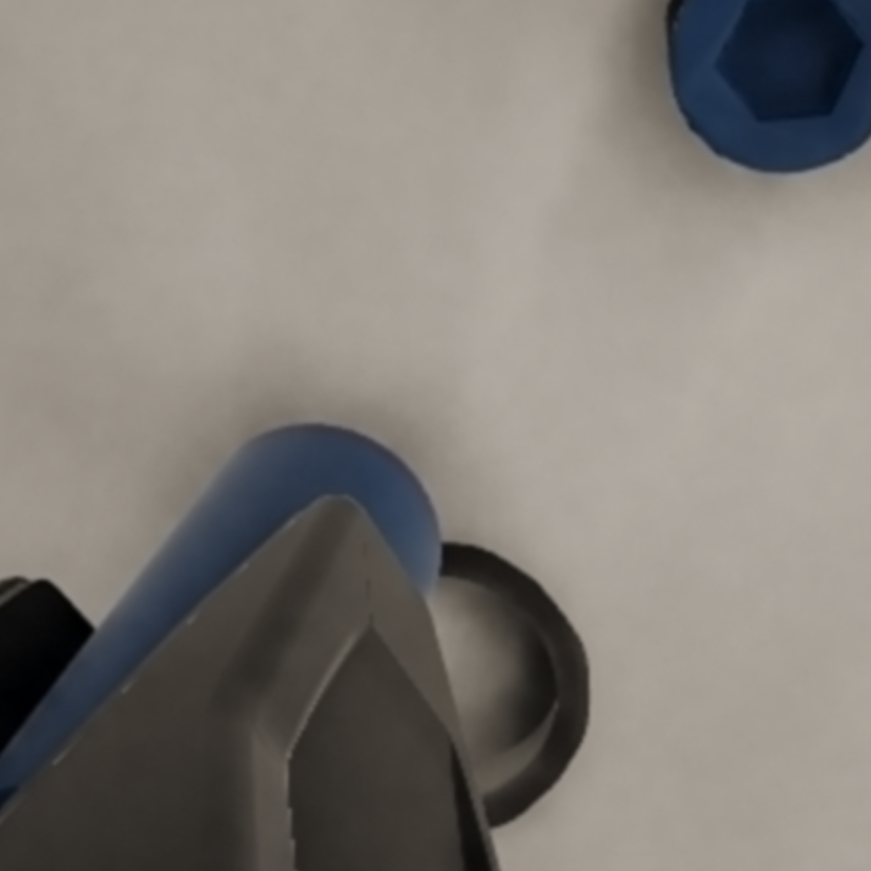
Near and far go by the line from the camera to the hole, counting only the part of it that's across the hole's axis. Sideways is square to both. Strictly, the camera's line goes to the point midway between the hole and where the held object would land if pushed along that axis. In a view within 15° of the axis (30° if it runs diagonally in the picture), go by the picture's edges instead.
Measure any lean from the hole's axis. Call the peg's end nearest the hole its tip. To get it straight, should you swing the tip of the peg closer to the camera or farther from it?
farther
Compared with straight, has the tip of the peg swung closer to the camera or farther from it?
closer
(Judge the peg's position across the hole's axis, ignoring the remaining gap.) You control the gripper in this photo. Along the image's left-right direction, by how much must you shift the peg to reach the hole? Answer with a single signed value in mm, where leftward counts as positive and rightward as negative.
-11.6 mm
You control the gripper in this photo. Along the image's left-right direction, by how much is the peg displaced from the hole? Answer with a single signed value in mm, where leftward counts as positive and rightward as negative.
+11.6 mm
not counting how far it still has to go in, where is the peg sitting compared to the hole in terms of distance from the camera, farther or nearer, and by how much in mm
nearer, 9.5 mm
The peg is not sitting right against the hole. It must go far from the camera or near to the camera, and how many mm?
Far from the camera, by 9.5 mm.
